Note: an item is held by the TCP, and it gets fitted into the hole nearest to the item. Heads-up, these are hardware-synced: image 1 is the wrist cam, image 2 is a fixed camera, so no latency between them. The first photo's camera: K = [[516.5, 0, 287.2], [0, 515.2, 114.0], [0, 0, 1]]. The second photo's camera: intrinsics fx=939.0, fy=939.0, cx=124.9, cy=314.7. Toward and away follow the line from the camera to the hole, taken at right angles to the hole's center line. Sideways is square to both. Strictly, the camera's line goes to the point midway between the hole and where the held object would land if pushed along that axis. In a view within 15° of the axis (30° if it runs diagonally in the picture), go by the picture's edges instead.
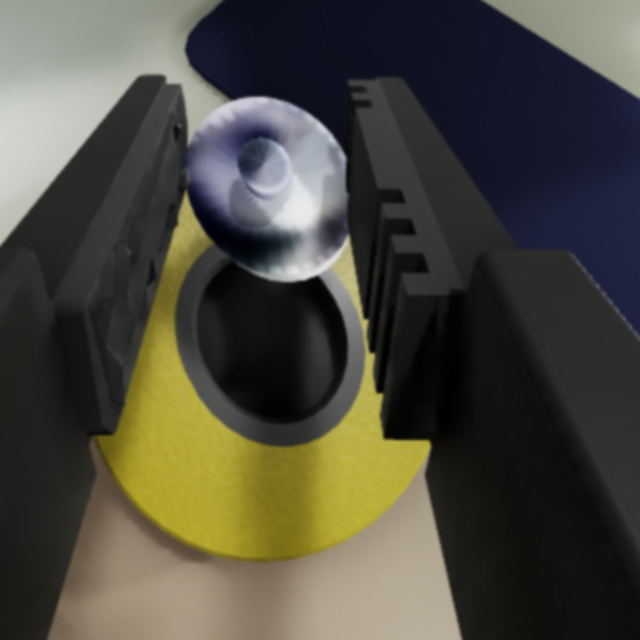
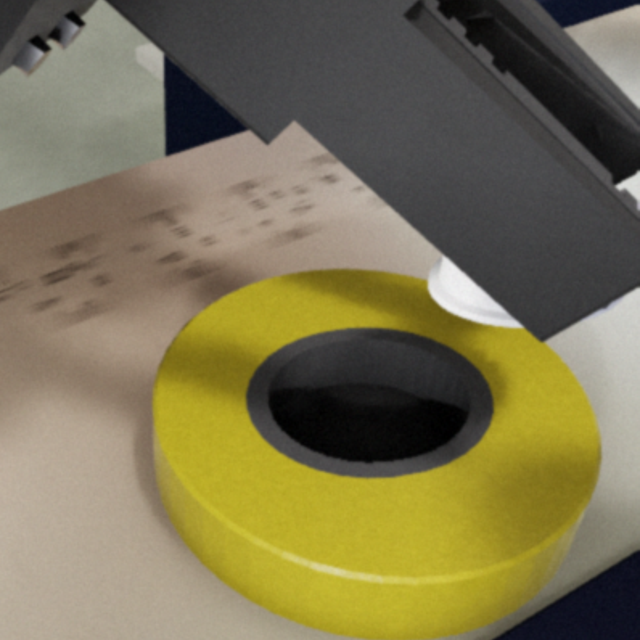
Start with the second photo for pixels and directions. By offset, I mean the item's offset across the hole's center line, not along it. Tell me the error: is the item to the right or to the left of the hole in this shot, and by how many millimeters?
To the right, 16.8 millimeters

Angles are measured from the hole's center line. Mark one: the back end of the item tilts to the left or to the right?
left

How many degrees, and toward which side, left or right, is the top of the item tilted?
7 degrees, left

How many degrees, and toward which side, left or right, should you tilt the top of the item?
7 degrees, right

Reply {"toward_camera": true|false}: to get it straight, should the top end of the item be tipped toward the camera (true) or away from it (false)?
{"toward_camera": true}

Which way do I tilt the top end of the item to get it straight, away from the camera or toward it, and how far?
Toward the camera, 5 degrees
